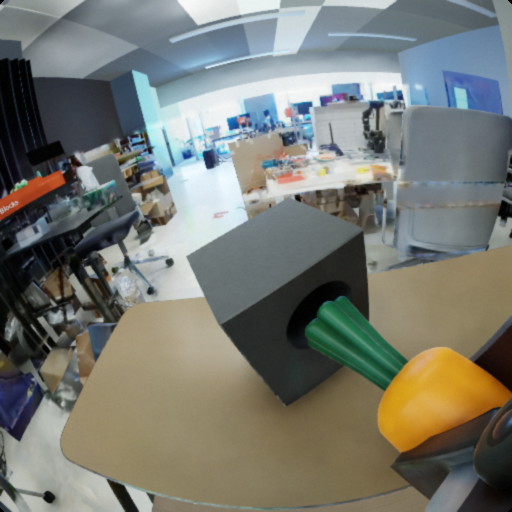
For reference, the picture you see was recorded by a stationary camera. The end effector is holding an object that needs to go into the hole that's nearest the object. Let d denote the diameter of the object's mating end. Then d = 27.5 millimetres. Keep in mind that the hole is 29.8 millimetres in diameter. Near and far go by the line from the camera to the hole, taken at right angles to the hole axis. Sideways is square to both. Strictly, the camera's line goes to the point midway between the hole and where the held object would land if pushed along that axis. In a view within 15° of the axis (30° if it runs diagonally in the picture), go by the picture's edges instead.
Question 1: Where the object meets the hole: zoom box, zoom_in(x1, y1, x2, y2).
zoom_in(242, 240, 512, 510)
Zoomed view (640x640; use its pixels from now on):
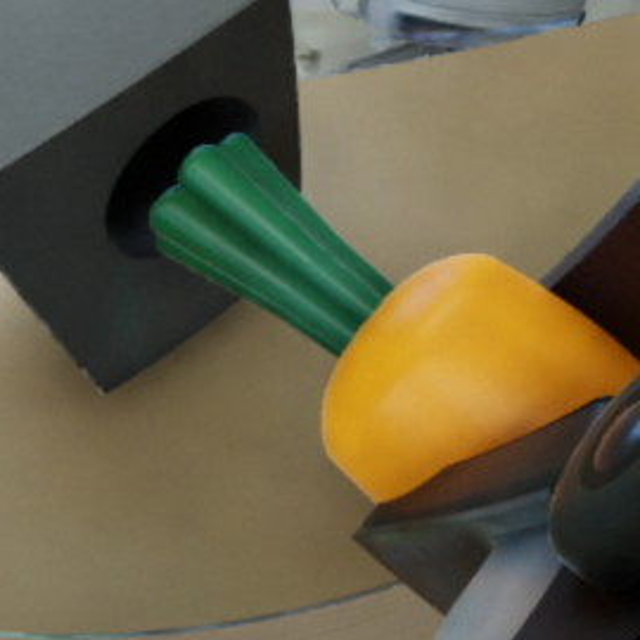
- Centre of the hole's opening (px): [190, 183]
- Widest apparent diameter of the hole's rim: 199 px
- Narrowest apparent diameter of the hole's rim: 109 px
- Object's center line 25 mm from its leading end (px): [329, 294]
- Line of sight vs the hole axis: 56.4 deg
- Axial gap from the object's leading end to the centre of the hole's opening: 3 mm
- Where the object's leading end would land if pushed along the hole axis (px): [180, 175]
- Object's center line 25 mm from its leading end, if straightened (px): [316, 301]

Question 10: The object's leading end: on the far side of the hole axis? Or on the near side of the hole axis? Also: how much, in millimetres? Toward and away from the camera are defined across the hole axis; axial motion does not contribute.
3 mm to the near side

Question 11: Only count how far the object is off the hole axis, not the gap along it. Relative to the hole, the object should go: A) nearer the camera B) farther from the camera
B

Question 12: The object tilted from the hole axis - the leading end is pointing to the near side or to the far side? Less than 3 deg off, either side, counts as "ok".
Near side

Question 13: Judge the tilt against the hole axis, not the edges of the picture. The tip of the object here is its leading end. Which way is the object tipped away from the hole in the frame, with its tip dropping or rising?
dropping
